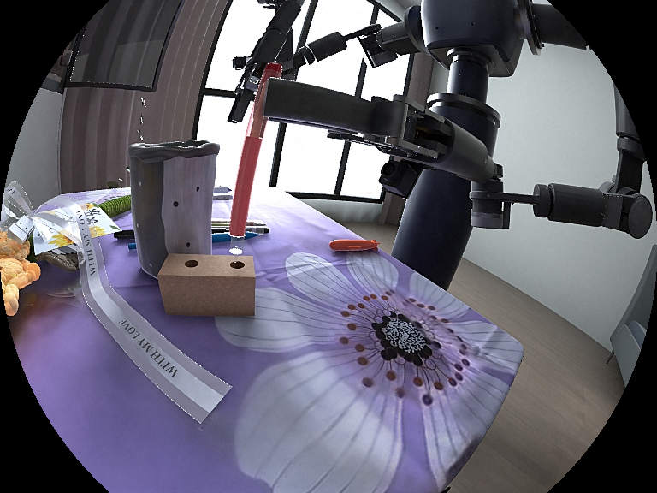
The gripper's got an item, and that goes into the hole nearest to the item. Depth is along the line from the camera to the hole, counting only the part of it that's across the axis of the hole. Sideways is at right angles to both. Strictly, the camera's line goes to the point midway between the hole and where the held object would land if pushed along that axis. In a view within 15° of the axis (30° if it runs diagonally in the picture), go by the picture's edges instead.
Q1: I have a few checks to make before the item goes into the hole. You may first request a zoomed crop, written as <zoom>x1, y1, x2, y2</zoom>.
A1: <zoom>190, 200, 290, 300</zoom>
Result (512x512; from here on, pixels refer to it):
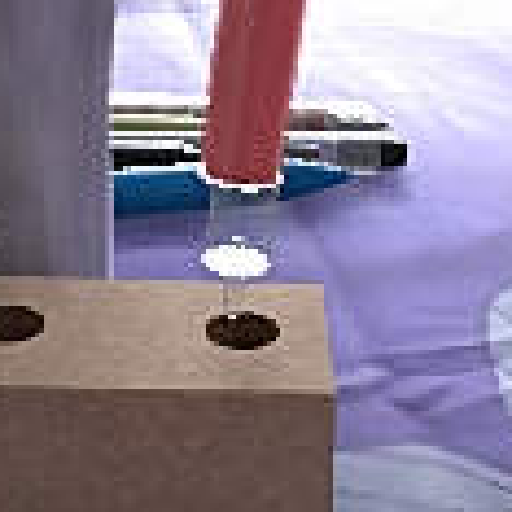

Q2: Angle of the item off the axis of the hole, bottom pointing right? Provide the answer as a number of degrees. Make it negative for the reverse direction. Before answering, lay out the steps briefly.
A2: Bottom at [231, 316]
30 mm back along its center line: [258, 86]
If it were straight, that would be at [239, 86]
The difference has a component of 18.9 px right
At about 8.46 px/mm, that's 18.9 / 8.46 = 2.2 mm
Its tail end leans asin(2.2 / 30) = 4° that way, so its bottom points left
Answer: -4
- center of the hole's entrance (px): [242, 330]
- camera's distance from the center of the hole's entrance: 14.6 cm
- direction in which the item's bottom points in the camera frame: [-0.25, 0.91, 0.33]
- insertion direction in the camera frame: [-0.19, 0.91, 0.38]
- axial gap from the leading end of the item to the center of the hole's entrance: 0.1 mm
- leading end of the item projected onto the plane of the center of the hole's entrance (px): [231, 317]
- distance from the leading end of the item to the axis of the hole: 3.6 mm
